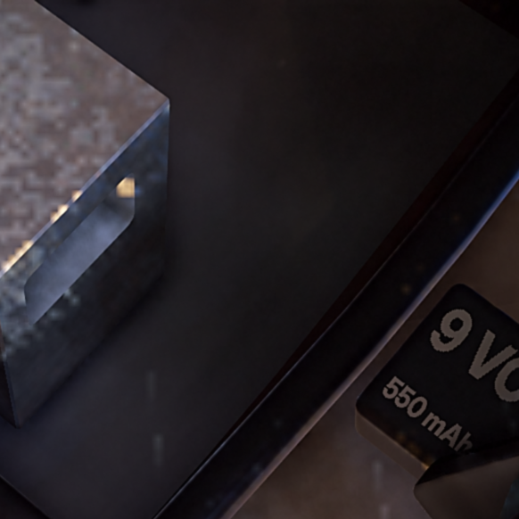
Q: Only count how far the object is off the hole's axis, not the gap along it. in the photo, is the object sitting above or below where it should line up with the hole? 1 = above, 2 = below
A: 1
